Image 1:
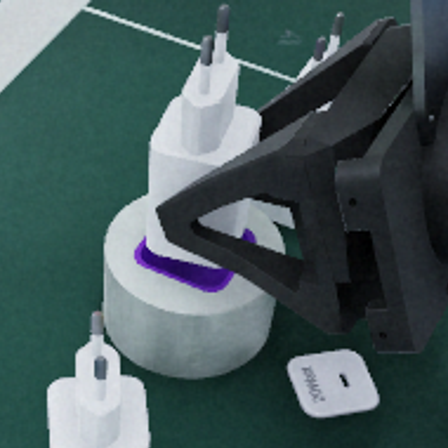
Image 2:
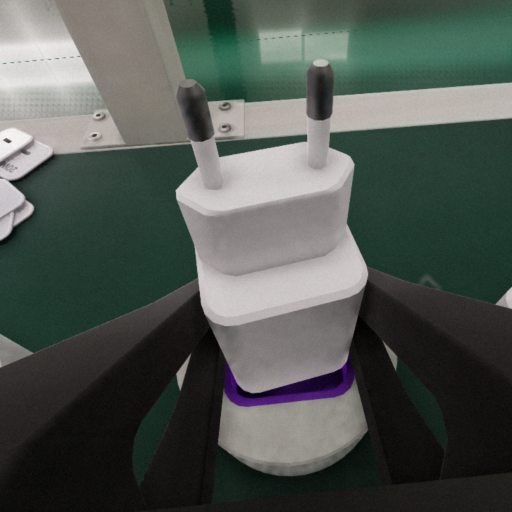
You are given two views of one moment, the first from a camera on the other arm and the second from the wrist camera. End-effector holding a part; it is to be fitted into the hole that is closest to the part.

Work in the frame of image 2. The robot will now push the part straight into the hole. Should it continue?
No. Turn the part 9° clockwise, as seen from its top. Then slide it straight in.

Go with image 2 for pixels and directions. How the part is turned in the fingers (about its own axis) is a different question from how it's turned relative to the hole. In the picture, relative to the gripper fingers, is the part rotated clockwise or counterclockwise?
It's rotated counterclockwise.
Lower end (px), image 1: [196, 233]
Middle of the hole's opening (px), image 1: [195, 247]
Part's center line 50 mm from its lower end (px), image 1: [208, 111]
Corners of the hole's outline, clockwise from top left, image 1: [175, 204], [254, 235], [216, 292], [134, 258]
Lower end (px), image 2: [283, 328]
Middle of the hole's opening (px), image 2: [285, 336]
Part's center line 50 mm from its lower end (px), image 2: [272, 220]
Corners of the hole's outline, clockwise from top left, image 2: [231, 292], [331, 282], [350, 387], [230, 400]
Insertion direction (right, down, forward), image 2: [0.03, 0.61, 0.79]
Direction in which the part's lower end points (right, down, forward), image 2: [0.02, 0.63, 0.78]
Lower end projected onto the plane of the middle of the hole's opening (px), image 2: [284, 336]
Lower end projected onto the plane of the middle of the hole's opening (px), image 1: [195, 247]

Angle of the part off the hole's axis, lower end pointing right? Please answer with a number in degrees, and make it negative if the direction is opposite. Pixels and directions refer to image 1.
1
